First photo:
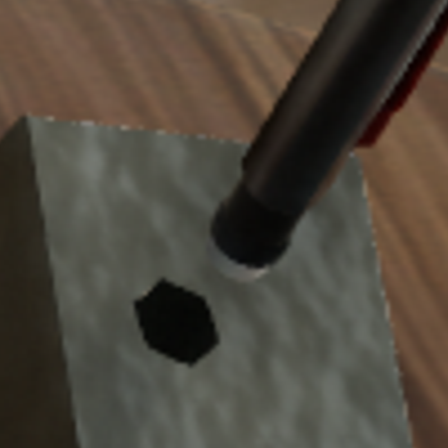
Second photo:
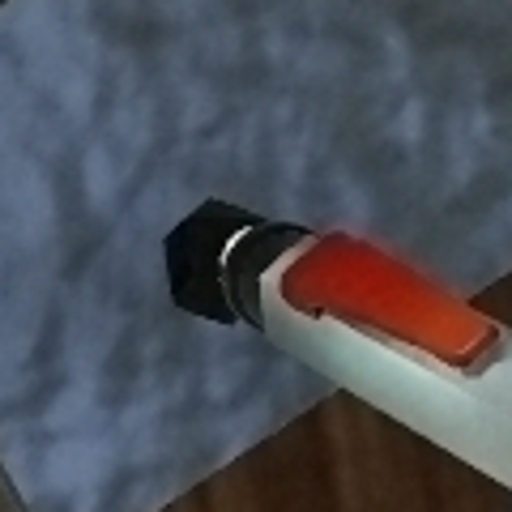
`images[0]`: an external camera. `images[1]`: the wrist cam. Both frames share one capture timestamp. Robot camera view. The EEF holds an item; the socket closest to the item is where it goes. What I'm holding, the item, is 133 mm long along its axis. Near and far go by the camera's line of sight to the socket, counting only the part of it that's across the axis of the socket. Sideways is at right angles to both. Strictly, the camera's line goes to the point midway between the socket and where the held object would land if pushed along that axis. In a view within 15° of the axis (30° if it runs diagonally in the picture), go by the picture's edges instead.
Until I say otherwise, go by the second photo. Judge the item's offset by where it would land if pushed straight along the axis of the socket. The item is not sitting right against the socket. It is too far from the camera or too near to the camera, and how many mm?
Too near to the camera, by 1.6 mm.
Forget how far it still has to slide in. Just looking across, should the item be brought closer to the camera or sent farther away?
farther away
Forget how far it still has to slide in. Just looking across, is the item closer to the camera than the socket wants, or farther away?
closer
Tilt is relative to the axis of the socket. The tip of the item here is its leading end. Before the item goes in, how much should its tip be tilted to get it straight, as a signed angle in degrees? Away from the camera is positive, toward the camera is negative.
-5°
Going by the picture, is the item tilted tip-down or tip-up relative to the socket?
tip-up
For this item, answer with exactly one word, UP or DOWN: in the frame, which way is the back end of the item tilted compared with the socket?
DOWN
